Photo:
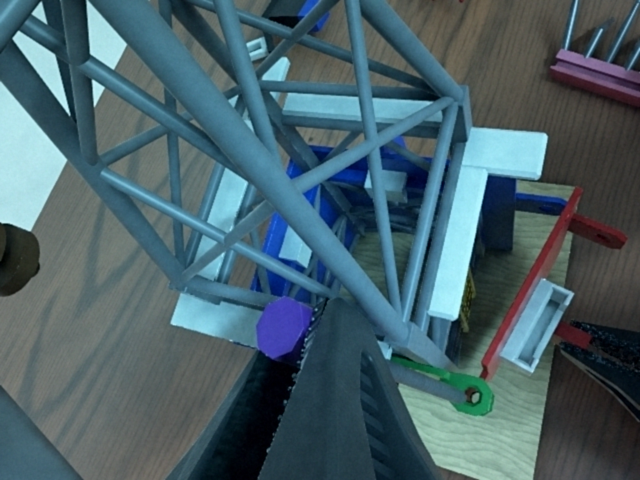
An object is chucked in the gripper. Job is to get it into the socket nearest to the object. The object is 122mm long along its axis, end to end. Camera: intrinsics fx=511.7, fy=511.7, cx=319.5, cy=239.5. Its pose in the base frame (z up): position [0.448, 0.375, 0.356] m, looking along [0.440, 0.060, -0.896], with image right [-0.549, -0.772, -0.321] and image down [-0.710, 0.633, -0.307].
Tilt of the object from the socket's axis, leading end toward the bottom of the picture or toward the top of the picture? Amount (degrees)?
7° down
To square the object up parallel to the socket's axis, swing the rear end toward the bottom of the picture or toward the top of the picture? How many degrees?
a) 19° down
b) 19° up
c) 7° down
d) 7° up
c
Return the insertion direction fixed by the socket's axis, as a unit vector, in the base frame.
[0.00, 0.00, -1.00]
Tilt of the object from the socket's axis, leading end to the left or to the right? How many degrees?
17° right
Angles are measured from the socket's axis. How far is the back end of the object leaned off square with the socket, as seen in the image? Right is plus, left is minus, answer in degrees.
-17°
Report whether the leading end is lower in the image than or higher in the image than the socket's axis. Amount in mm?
1.7 mm lower
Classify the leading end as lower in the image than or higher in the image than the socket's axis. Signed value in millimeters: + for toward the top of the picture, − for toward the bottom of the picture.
-1.7
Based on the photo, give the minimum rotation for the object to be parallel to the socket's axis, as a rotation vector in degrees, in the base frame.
[10, -16, 0]
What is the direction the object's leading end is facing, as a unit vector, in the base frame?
[-0.27, -0.17, -0.95]
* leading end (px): [464, 398]
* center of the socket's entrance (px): [470, 395]
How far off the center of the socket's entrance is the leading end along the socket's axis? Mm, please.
Hard to tell when looking along the axis: probably 0 to 21 mm. A side view would help.
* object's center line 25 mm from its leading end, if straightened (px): [459, 396]
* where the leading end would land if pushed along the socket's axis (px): [464, 399]
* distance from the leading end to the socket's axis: 3.1 mm
